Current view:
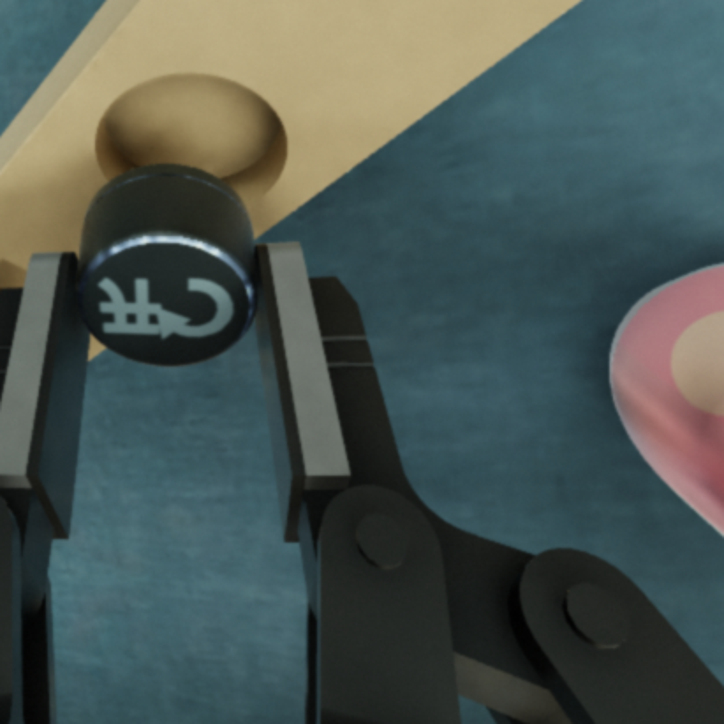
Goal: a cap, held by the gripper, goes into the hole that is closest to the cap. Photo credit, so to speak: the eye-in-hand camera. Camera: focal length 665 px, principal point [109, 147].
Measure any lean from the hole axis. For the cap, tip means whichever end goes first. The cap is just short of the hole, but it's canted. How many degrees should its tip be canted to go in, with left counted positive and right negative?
-2°

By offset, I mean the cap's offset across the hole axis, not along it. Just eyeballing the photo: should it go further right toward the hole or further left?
It should go further right.

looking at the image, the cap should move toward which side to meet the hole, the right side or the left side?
the right side

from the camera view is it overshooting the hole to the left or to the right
to the left

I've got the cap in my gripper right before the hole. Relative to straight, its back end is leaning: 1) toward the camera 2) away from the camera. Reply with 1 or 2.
1

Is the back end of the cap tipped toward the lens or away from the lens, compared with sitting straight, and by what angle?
Toward the lens, 10°

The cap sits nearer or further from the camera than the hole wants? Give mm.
Further, 7.5 mm.

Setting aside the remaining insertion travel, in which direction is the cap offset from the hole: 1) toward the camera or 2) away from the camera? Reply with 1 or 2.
2
